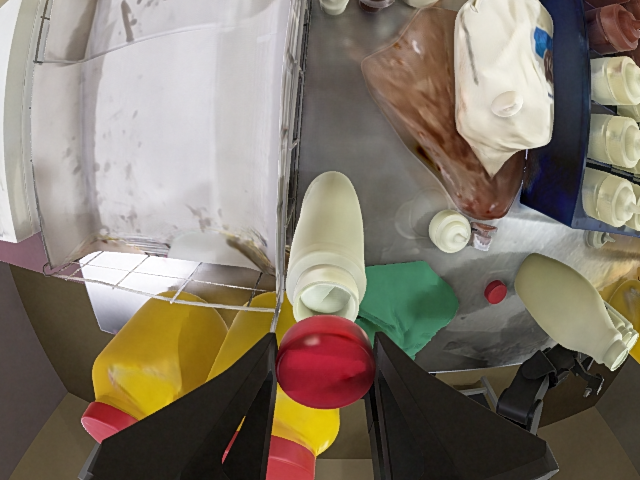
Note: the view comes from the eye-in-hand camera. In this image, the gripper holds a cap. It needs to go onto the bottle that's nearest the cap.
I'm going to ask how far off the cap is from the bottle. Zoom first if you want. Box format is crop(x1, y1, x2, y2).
crop(230, 240, 410, 420)
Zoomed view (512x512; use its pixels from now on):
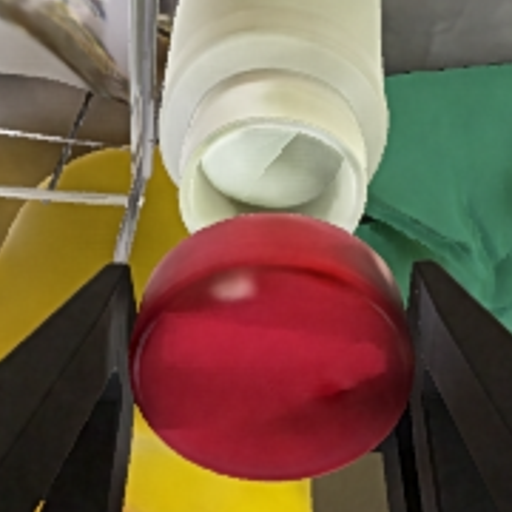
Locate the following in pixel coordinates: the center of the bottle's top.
(272, 199)
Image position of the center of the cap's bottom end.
(272, 329)
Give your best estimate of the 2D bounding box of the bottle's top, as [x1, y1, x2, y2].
[177, 117, 367, 272]
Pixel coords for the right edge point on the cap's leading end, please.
(405, 327)
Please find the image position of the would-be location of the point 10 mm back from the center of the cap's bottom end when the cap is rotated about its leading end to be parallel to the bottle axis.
(271, 379)
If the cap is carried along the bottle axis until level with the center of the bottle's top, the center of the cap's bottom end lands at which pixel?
(272, 210)
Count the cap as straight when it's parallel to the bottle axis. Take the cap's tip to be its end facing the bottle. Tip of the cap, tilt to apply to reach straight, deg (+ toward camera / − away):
10°
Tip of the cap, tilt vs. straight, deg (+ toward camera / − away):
-10°
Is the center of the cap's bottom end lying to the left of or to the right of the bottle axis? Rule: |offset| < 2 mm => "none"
none
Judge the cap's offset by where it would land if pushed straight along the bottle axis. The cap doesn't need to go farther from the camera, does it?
No, it doesn't.
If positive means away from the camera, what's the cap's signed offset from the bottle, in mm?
+2.2 mm
